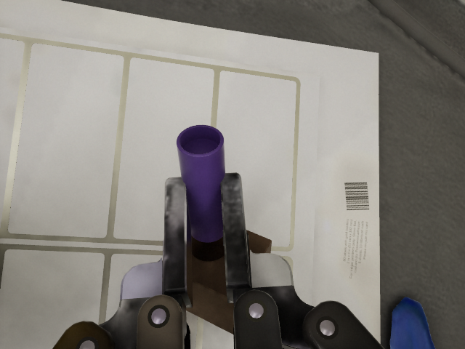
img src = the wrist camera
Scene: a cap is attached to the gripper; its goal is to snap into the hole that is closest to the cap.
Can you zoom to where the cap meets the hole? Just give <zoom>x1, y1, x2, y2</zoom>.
<zoom>100, 140, 280, 320</zoom>
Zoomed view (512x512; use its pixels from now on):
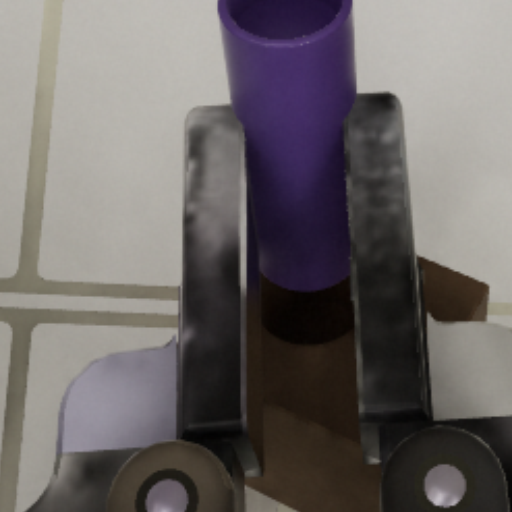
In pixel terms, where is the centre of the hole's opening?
(310,295)
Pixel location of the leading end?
(308,245)
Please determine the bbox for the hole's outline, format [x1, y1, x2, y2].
[253, 248, 368, 345]
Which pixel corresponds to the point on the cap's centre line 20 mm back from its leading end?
(298,146)
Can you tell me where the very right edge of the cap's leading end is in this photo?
(363,240)
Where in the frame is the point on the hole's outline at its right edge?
(368,288)
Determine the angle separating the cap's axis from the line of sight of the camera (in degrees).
36°
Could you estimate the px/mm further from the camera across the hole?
6.1
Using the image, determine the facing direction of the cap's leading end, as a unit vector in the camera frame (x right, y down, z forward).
[0.01, 0.68, 0.73]
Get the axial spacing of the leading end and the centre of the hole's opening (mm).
10.6 mm
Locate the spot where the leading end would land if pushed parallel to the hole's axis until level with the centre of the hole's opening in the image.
(312,291)
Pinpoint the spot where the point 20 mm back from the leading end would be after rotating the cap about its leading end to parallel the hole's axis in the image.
(298,146)
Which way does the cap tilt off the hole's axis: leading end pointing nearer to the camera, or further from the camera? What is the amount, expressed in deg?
0°
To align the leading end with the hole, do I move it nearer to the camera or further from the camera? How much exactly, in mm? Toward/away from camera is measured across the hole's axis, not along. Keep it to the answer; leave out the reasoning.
nearer, 0.6 mm
